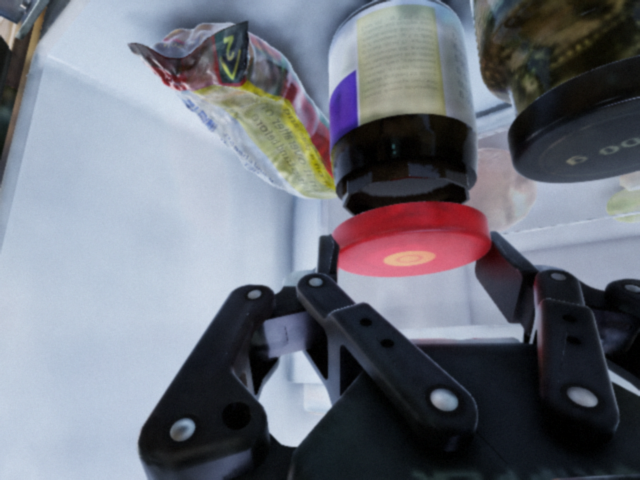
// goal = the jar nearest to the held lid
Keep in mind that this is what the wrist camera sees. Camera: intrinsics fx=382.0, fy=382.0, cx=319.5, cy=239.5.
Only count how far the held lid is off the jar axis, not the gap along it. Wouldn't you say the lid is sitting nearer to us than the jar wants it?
Yes
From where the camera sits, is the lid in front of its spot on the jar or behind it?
in front
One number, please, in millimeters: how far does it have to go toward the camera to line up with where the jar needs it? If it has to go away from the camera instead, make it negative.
-11.1 mm
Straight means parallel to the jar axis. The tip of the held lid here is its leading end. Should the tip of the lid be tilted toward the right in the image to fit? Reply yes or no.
yes
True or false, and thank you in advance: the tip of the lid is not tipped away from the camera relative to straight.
False
